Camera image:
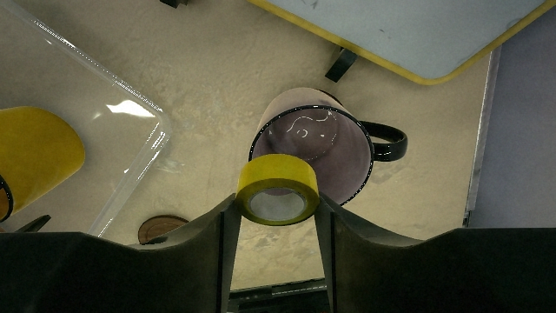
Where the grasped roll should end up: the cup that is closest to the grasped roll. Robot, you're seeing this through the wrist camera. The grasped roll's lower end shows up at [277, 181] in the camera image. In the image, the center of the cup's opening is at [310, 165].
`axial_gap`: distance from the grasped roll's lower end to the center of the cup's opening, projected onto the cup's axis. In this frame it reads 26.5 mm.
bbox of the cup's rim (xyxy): [251, 108, 370, 211]
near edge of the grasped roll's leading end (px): [271, 153]
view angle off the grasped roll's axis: 51°
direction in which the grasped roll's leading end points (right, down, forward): [0.00, -0.70, 0.72]
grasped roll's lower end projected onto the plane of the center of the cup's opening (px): [277, 161]
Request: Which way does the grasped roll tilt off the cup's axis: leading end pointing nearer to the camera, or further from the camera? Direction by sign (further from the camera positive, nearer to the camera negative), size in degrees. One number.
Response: -17
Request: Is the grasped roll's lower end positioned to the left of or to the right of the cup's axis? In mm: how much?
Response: 23 mm left
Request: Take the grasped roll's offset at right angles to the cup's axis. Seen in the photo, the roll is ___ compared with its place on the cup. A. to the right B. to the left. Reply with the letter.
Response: B
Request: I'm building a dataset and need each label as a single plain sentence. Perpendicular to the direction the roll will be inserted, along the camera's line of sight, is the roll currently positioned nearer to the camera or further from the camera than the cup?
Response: It is positioned nearer to the camera.
